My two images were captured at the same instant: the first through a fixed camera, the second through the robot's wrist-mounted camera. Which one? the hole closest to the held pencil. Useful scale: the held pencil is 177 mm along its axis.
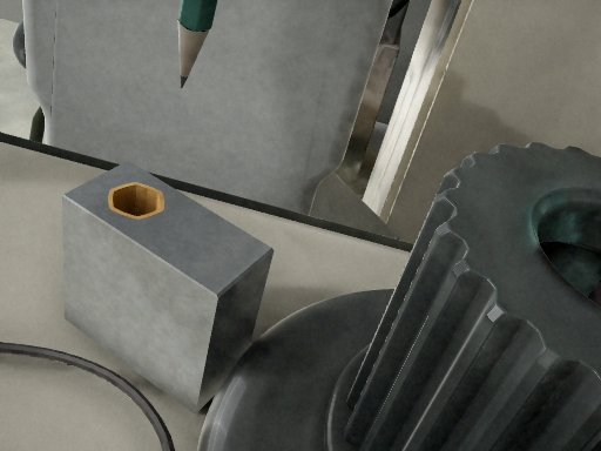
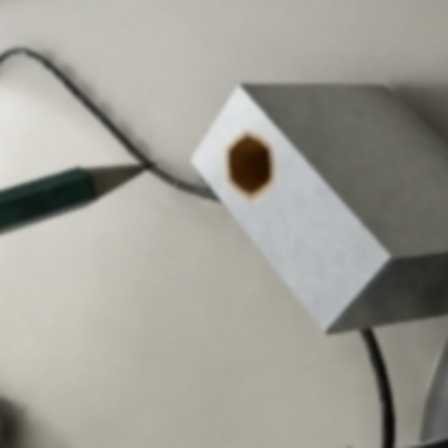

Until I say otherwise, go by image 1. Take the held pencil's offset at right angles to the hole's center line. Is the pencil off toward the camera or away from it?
away

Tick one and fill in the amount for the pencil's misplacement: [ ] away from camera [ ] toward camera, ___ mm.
Away from camera, 2.2 mm

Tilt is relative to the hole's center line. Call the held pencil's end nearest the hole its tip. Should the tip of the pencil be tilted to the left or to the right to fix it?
The tip should be tilted to the right.

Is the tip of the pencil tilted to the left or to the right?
The tip is tilted to the left.

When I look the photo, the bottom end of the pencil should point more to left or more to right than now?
right

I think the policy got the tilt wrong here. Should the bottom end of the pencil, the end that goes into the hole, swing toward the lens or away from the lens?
toward

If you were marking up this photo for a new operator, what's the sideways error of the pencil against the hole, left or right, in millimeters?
Right, 8.1 mm
